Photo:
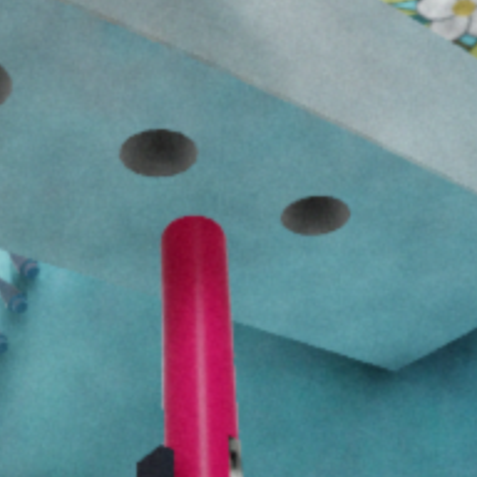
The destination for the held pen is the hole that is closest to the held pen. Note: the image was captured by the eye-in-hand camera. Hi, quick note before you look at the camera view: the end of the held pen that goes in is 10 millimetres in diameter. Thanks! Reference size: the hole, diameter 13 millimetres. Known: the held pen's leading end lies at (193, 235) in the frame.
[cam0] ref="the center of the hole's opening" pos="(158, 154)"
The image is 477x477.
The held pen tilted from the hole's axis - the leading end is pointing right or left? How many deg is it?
0 degrees

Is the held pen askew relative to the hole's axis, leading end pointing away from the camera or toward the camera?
Away

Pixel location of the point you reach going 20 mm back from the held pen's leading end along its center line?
(197, 343)

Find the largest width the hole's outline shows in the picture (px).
78 px

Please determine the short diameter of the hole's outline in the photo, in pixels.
48 px

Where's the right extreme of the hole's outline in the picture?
(198, 152)

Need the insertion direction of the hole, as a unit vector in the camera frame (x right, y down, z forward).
[-0.03, -0.90, 0.44]

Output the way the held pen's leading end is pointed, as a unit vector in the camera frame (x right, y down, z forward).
[-0.03, -0.83, 0.56]

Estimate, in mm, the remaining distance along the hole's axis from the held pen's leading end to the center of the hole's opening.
17.4 mm

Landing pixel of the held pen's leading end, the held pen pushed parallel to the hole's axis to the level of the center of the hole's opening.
(189, 145)

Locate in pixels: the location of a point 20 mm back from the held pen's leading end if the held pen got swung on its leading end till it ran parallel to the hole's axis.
(197, 353)
